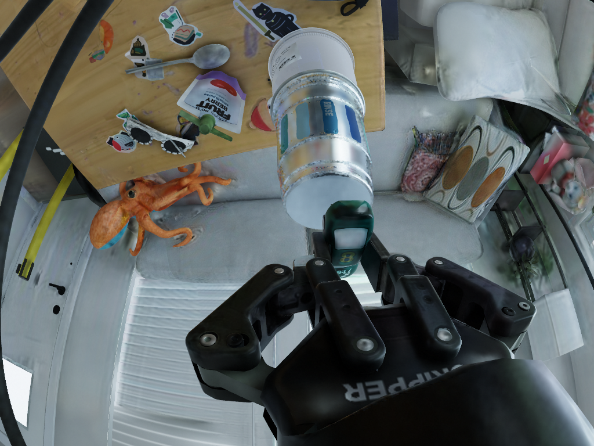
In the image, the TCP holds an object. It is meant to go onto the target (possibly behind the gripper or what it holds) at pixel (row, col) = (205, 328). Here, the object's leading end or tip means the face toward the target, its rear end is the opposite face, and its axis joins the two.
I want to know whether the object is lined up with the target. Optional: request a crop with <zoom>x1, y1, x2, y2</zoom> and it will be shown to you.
<zoom>250, 110, 430, 290</zoom>
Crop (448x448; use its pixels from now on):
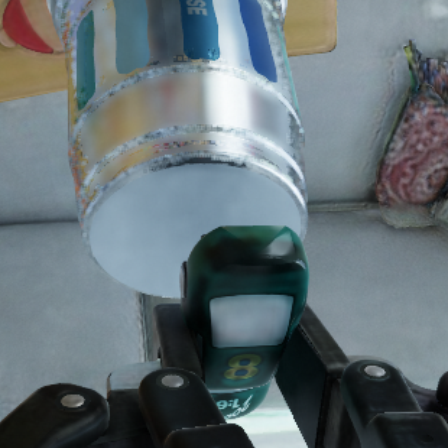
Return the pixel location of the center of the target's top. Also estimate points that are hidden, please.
x=196, y=238
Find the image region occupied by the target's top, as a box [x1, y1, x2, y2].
[84, 157, 308, 300]
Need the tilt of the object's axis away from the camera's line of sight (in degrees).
57
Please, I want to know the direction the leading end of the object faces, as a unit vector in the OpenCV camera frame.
[-0.04, -0.80, 0.59]
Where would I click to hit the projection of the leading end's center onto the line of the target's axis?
x=206, y=335
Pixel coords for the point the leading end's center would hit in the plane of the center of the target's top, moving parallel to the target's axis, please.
x=213, y=217
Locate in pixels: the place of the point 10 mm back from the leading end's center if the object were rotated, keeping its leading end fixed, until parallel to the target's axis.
x=230, y=351
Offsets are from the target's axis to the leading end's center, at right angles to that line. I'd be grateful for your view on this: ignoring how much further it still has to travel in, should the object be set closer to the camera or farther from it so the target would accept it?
farther
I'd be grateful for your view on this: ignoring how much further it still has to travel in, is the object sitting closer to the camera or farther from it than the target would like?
closer
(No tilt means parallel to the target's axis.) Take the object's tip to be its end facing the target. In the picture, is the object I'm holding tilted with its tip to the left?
Yes
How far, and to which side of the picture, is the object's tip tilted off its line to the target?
2° to the left
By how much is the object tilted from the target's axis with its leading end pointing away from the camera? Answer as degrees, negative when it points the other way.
+1
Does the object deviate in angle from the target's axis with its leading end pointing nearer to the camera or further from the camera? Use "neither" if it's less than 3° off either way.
neither
